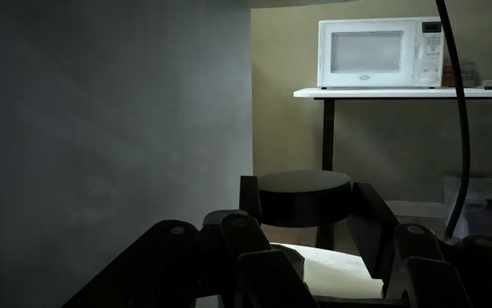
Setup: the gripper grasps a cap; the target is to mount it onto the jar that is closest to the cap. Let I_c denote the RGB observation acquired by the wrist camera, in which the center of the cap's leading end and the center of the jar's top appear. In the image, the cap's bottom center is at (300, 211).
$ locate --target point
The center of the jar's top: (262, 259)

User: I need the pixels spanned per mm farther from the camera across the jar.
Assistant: 1.0
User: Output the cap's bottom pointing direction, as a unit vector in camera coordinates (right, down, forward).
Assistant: [0.08, 0.98, 0.15]
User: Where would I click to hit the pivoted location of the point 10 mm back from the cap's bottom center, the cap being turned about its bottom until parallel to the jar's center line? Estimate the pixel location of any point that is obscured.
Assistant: (300, 189)
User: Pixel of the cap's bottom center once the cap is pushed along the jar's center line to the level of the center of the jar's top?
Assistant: (299, 260)
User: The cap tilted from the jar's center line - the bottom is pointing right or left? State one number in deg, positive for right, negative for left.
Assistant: 4
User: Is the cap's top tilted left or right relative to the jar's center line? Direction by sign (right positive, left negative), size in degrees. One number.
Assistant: -4
